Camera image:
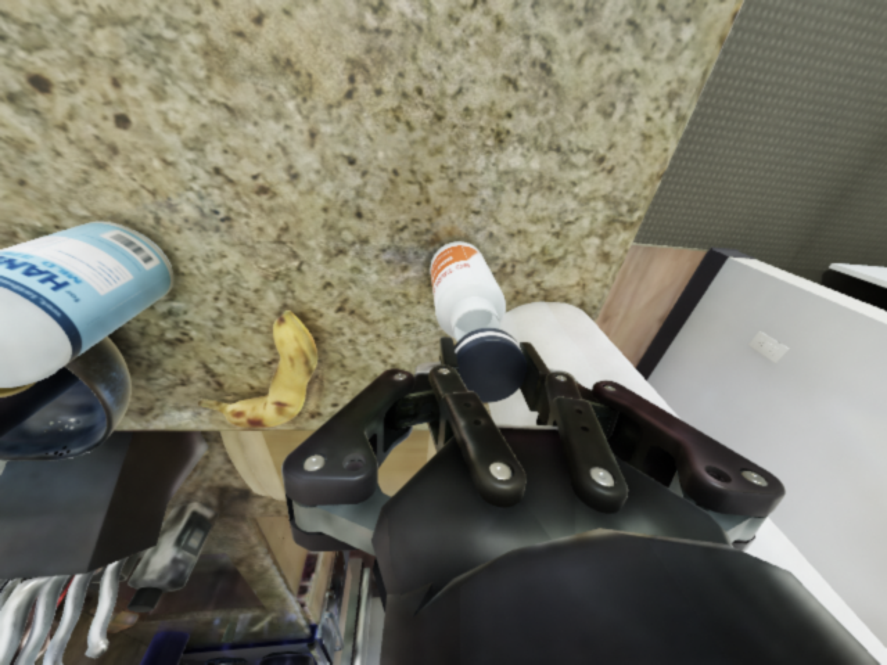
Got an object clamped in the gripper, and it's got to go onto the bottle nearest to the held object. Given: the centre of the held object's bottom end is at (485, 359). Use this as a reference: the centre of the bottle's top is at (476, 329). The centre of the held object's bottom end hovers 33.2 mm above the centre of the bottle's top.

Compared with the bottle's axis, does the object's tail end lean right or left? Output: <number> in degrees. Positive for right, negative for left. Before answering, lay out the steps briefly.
Leading end at (485, 359)
10 mm back along its center line: (488, 369)
If it were straight, that would be at (489, 371)
The difference has a component of 0.3 px left
At about 1.88 px/mm, that's 0.3 / 1.88 = 0.2 mm
Its tail end leans asin(0.2 / 10) = 1° that way, so its leading end points right
So: -1
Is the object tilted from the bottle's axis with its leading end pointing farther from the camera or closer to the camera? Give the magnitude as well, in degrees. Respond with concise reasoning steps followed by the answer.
Leading end at (485, 359)
10 mm back along its center line: (488, 369)
If it were straight, that would be at (489, 371)
The difference has a component of 2.3 px closer to the camera
At about 1.37 px/mm, that's 2.3 / 1.37 = 1.7 mm
Its tail end leans asin(1.7 / 10) = 10° that way, so its leading end points farther from the camera
So: farther, 10°
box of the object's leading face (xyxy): [450, 327, 521, 388]
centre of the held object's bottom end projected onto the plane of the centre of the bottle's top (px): (475, 326)
